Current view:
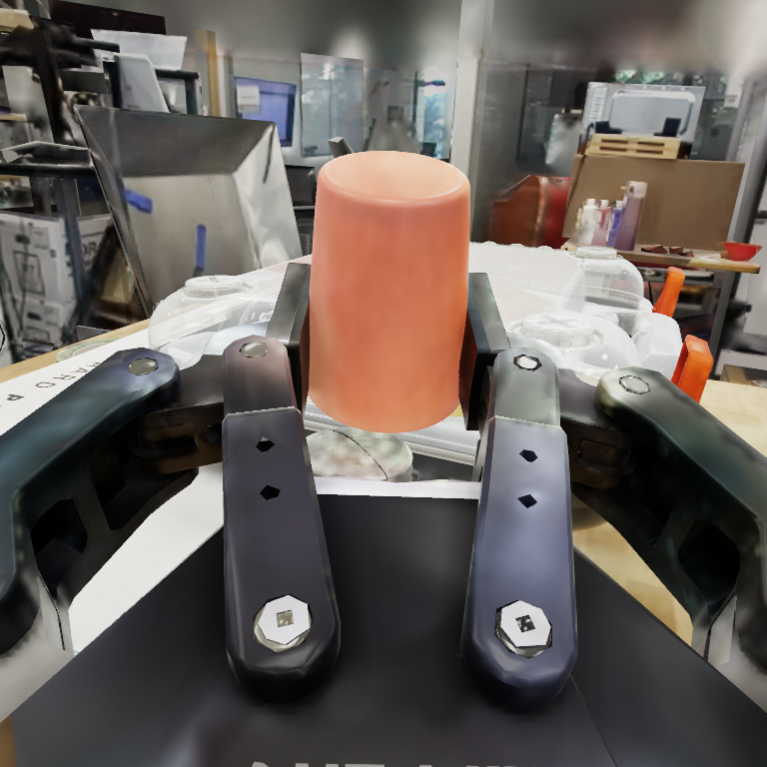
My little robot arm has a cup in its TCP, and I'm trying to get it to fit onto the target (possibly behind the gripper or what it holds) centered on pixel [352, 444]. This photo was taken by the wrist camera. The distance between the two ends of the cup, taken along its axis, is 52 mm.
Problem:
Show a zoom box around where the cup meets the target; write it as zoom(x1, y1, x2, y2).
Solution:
zoom(250, 160, 650, 560)
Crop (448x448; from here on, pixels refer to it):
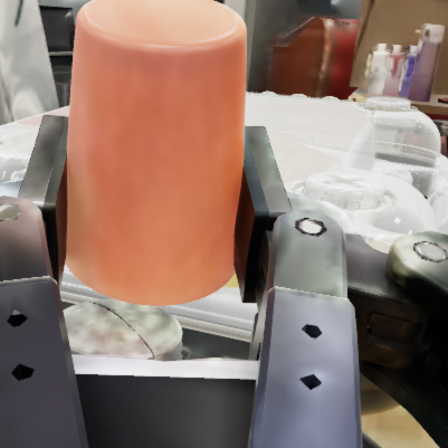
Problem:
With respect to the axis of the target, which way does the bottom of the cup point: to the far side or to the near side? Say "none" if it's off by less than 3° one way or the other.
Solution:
Far side
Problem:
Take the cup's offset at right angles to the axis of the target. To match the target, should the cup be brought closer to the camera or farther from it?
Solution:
Closer
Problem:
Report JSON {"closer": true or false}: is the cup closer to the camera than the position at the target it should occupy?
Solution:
{"closer": false}
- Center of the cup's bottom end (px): x=150, y=246
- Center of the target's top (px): x=115, y=317
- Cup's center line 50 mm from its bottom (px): x=160, y=26
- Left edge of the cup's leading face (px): x=59, y=243
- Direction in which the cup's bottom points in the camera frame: [-0.04, 0.78, 0.62]
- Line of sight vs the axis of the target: 62.4°
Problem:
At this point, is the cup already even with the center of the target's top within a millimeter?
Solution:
No
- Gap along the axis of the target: 0.0158 m
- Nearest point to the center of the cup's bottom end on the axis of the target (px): x=116, y=253
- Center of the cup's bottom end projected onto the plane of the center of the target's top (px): x=147, y=308
